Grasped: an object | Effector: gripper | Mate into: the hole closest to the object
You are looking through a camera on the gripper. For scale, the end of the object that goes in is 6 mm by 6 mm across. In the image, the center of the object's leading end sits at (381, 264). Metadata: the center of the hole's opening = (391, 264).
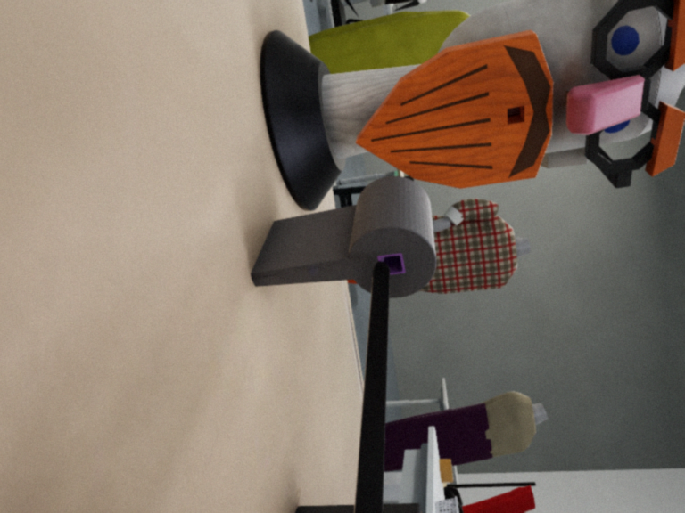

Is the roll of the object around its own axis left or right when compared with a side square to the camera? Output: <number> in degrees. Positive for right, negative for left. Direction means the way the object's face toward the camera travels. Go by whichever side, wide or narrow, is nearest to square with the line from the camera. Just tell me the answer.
3

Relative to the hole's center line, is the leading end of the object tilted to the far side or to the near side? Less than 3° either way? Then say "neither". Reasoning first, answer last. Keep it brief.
Leading end at (381, 264)
50 mm back along its center line: (375, 367)
If it were straight, that would be at (375, 364)
The difference has a component of 3.1 px to the far side
At about 2.37 px/mm, that's 3.1 / 2.37 = 1.3 mm
Its tail end leans asin(1.3 / 50) = 1° that way, so its leading end points to the near side
Answer: neither

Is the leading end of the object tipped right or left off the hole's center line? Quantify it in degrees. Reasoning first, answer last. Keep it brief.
Leading end at (381, 264)
50 mm back along its center line: (375, 367)
If it were straight, that would be at (375, 364)
The difference has a component of 0.5 px right
At about 3.46 px/mm, that's 0.5 / 3.46 = 0.1 mm
Its tail end leans asin(0.1 / 50) = 0° that way
Answer: 0°

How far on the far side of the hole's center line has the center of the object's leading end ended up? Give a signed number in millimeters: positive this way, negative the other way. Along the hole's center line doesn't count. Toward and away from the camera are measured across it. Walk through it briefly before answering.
Leading end at (381, 264), hole at (391, 264)
Gap along the axis ≈ 2.1 mm
Pushed straight in, it lands at (381, 260)
Its miss has a component of 3.3 px to the near side
Scale that way ≈ 2.13 px/mm
Offset = 3.3 / 2.13 = 1.5 mm
Answer: -1.5

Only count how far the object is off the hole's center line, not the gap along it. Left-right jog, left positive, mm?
-3.8 mm

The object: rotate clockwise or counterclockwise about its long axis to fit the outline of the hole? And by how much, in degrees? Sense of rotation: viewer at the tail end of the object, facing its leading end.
16° counterclockwise

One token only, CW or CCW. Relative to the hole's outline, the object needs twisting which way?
CCW
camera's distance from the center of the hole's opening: 17.8 cm
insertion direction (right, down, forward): [0.10, -0.57, 0.82]
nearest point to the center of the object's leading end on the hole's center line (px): (391, 267)
